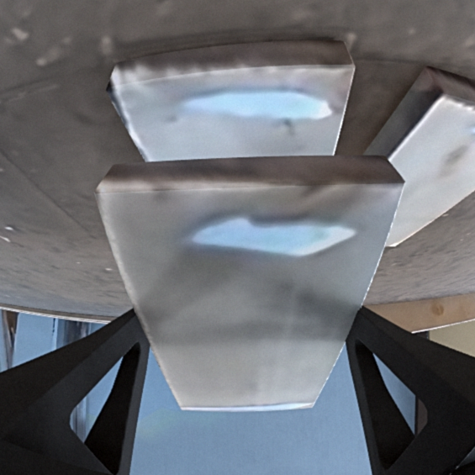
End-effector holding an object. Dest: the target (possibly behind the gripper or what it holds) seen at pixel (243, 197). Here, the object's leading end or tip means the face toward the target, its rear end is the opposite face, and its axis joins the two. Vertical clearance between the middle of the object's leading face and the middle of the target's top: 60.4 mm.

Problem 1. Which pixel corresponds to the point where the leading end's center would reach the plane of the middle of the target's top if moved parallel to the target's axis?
[243, 195]
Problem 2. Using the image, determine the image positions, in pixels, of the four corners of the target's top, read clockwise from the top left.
[97, 88], [357, 67], [308, 245], [198, 250]
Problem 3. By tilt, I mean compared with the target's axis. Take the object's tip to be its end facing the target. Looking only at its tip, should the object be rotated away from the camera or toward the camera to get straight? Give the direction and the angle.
Toward the camera, 29°
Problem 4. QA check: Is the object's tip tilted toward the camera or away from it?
The tip is tilted 29° away from the camera.
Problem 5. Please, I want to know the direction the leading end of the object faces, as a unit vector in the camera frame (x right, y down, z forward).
[-0.02, -0.56, 0.83]
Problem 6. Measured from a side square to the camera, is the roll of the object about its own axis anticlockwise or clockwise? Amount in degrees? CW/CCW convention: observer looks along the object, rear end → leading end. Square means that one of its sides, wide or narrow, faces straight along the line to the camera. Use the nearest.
0°
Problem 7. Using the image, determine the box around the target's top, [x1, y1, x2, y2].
[97, 67, 357, 250]
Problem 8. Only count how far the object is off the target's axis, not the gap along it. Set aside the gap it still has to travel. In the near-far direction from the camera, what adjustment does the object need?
Move it farther from the camera.
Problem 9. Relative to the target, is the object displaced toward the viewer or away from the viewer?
Toward the viewer
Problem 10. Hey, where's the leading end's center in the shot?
[245, 323]
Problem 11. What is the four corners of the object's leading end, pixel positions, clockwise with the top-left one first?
[106, 156], [385, 156], [309, 387], [183, 388]
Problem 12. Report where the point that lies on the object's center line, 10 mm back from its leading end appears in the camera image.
[246, 344]
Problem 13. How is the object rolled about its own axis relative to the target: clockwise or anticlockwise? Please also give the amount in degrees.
5° clockwise
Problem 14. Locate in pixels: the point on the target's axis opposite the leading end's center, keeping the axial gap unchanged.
[245, 324]
